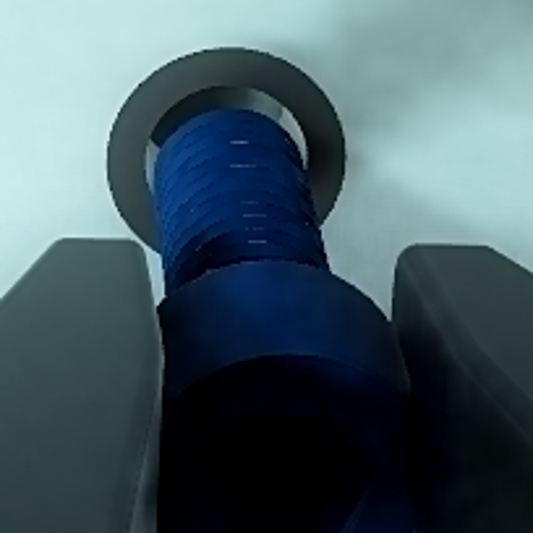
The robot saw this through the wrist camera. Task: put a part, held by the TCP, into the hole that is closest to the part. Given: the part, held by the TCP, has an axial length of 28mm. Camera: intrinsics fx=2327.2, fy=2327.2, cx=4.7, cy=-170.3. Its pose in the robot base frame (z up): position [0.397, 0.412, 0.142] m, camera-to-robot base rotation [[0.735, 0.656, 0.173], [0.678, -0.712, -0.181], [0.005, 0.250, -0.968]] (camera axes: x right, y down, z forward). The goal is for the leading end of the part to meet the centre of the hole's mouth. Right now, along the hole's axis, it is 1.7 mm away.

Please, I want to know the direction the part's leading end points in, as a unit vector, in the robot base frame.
[-0.05, 0.07, -1.00]
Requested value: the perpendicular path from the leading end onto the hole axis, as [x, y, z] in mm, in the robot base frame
[0.2, 0.0, 0.0]
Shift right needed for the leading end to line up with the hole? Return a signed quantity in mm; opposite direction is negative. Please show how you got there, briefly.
Leading end at (227, 170), hole at (226, 161)
Gap along the axis ≈ 1.7 mm
Pushed straight in, it lands at (223, 158)
Its miss has a component of 1.5 px left
Scale that way ≈ 18.35 px/mm
Offset = 1.5 / 18.35 = 0.1 mm
=> 0.1
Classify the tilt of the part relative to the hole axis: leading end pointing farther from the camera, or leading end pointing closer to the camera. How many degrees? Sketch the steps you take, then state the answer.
If it were straight, the part would be seen about 23° from end-on
It's seen about 28° from end-on
Its tail end leans 28 - 23 = 5° farther from the camera, so its leading end points closer to the camera
=> 5° closer
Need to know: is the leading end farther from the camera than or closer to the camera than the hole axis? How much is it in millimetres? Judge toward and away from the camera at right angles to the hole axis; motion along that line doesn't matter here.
0.2 mm closer
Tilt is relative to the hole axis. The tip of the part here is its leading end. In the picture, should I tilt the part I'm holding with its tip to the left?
Yes
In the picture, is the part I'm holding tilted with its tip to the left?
No
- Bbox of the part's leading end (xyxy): [152, 103, 302, 237]
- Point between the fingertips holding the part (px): (234, 351)
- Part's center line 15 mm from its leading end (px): (253, 317)
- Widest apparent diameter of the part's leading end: 151 px
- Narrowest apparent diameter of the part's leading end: 134 px
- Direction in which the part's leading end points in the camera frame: [0.00, -0.33, 0.94]
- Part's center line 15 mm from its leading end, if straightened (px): (257, 294)
